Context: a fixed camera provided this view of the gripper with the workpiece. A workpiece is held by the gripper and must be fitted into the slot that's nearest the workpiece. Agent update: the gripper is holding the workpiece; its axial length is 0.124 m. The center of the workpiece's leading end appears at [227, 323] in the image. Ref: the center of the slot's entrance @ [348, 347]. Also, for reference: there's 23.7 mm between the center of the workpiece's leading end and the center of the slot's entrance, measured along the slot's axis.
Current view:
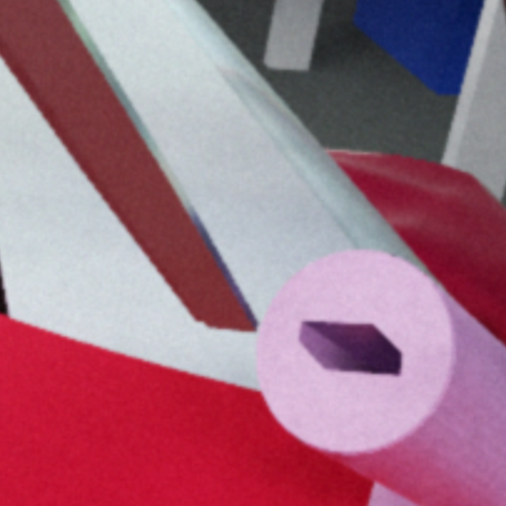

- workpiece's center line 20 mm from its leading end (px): [149, 206]
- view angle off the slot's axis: 28°
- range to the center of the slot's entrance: 13.8 cm
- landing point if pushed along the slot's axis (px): [331, 389]
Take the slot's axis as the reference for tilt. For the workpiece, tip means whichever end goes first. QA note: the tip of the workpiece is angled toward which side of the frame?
Left
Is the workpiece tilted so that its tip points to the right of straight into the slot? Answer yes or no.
no
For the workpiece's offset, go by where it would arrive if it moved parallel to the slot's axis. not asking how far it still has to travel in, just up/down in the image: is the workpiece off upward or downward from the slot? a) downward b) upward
a
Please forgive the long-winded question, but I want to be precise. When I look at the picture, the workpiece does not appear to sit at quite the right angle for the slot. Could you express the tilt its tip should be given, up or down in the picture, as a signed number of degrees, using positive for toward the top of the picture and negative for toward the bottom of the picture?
+10°
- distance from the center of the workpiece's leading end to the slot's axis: 0.0050 m
